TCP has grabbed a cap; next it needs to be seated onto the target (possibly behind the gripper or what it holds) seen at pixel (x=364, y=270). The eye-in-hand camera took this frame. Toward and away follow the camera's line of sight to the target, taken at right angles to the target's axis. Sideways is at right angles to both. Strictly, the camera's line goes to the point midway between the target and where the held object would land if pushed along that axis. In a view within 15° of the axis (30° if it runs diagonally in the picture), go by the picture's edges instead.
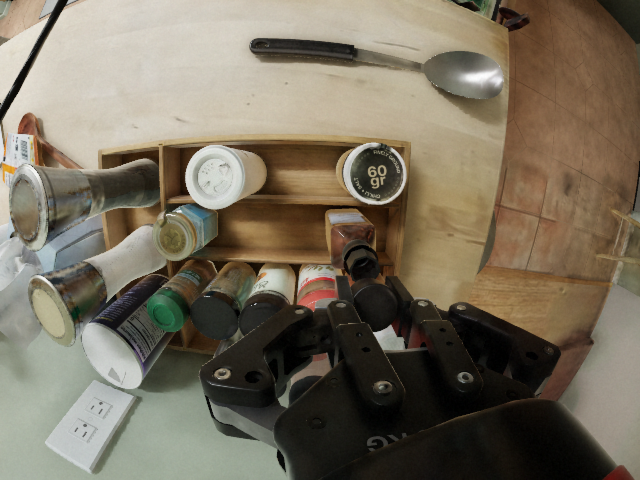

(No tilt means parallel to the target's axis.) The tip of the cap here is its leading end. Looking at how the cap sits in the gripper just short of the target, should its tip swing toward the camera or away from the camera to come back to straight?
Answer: Its tip should swing 12° toward the camera.

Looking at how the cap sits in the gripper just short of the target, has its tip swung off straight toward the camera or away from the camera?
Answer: Its tip has swung 12° away from the camera.

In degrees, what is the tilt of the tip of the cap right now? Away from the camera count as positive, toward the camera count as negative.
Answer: +12°

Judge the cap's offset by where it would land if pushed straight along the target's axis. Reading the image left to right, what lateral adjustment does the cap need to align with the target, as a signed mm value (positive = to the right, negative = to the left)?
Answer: +5.9 mm

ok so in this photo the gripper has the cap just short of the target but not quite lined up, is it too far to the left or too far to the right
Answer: too far to the left

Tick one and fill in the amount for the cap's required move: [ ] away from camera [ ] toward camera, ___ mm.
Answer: Toward camera, 5.8 mm

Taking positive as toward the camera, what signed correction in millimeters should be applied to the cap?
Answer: +5.8 mm

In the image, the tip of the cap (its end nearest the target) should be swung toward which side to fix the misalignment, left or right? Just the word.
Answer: right

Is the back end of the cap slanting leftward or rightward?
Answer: It slants rightward.

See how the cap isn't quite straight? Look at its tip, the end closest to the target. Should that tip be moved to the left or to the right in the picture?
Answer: Right
